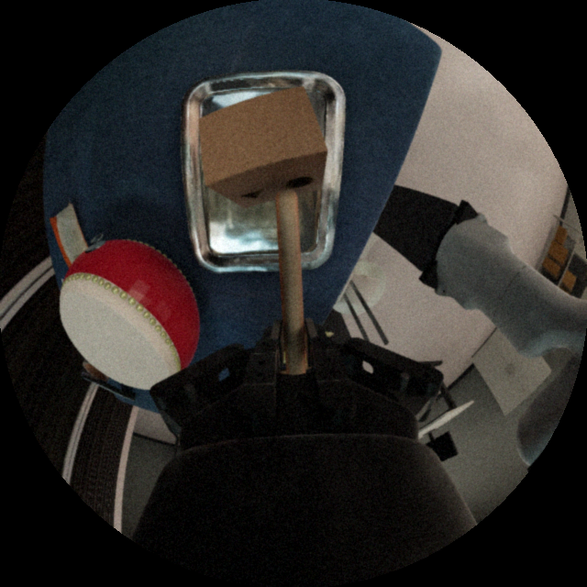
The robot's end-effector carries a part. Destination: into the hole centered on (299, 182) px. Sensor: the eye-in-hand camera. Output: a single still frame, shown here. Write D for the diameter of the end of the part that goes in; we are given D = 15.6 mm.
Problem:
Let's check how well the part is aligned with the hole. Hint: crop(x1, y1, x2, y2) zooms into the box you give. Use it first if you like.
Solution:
crop(240, 160, 340, 260)
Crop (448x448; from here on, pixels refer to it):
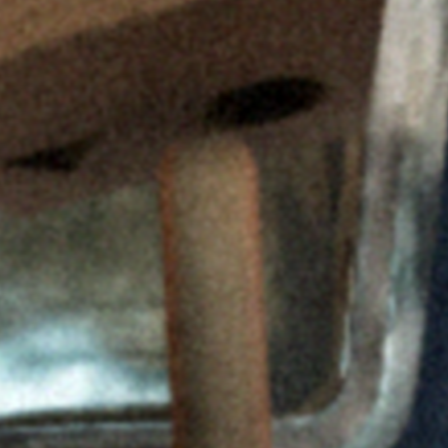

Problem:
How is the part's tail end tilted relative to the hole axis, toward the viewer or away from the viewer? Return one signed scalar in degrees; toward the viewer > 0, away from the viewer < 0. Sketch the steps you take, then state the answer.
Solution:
If it were straight, the part would be seen about 72° from end-on
It's seen about 70° from end-on
Its tail end leans 72 - 70 = 2° toward the viewer, so its leading end points away from the viewer
Final answer: +2

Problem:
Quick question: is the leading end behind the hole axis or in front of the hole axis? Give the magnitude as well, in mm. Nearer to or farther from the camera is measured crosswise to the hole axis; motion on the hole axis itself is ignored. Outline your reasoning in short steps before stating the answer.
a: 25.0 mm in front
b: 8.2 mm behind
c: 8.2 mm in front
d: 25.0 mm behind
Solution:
Leading end at (205, 139), hole at (263, 103)
Gap along the axis ≈ 7.0 mm
Pushed straight in, it lands at (196, 101)
Its miss has a component of 16.5 px toward the viewer
Scale that way ≈ 2.0 px/mm
Offset = 16.5 / 2.0 = 8.2 mm
Final answer: c

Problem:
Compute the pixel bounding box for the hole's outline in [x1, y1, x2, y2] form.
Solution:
[201, 78, 324, 126]

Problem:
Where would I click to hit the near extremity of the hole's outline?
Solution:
(259, 81)

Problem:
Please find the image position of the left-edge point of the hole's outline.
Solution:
(201, 117)

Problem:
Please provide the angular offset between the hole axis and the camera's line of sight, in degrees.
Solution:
70°

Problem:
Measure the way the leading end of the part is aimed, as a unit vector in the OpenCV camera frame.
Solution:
[-0.05, -0.99, -0.16]

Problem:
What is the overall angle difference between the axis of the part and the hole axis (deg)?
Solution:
10°
